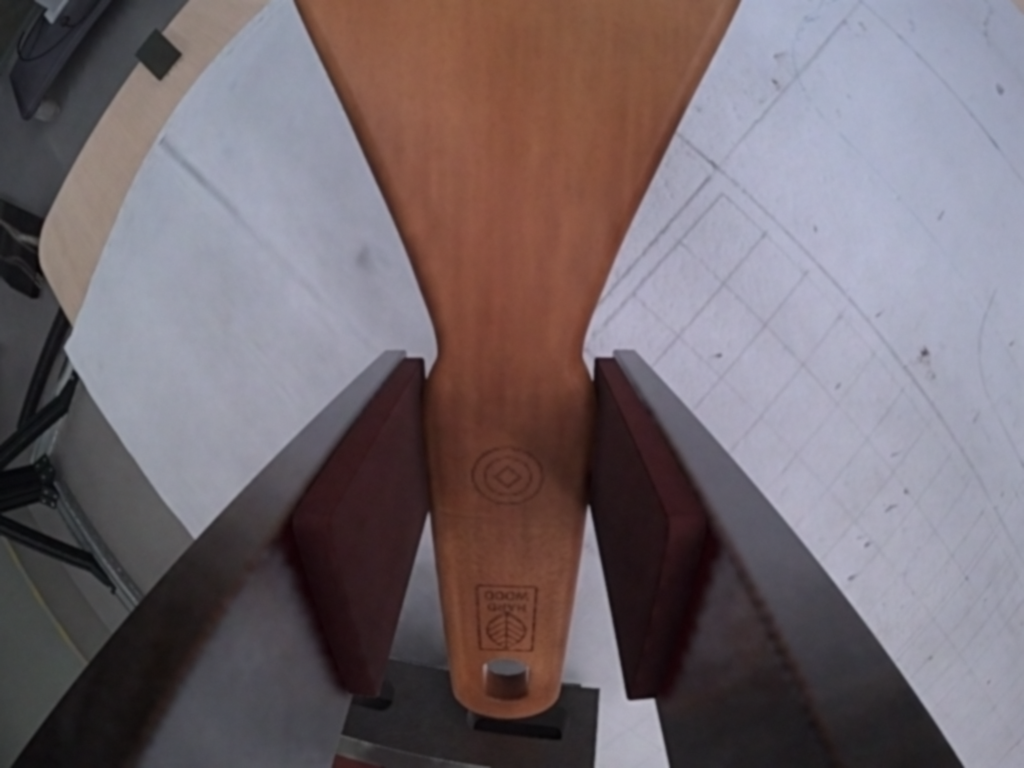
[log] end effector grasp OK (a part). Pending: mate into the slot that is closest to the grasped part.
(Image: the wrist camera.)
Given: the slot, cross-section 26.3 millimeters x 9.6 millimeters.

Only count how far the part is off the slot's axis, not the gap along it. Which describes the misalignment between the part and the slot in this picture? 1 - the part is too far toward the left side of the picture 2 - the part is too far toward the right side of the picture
1
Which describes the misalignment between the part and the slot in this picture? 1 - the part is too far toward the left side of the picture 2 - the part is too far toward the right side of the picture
1
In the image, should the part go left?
No
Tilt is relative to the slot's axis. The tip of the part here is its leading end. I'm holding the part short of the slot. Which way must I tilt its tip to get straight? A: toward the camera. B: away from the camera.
B
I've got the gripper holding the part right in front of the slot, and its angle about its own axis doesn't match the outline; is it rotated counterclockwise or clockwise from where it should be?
It's rotated 6° counterclockwise from where it should be.
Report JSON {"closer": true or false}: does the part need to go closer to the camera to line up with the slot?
{"closer": true}
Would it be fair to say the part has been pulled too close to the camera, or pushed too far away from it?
pushed
